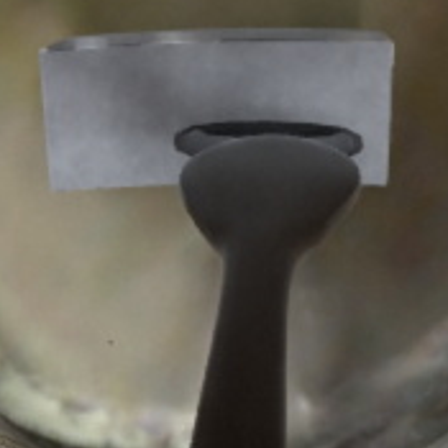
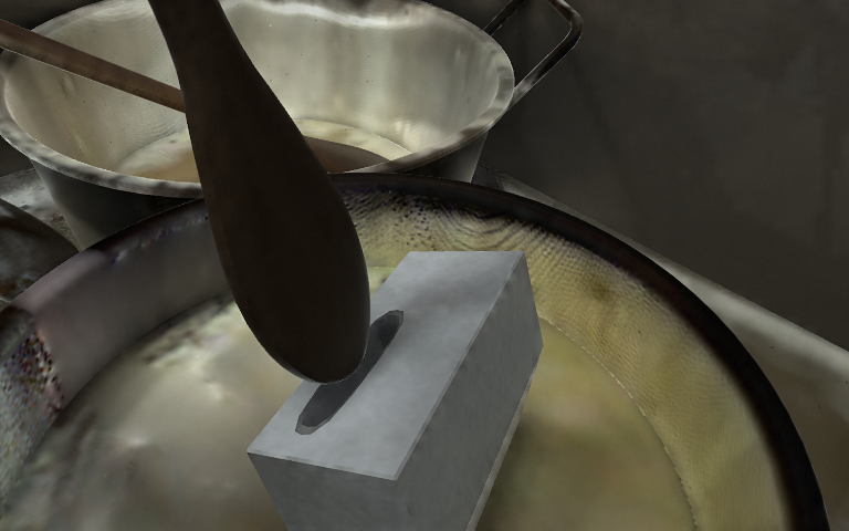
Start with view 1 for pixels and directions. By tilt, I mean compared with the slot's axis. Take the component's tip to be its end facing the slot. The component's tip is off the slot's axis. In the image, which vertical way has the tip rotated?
Up

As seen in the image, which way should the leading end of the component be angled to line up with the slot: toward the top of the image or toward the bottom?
bottom

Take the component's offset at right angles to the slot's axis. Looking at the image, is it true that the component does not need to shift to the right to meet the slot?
Yes

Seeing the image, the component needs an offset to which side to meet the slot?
The left
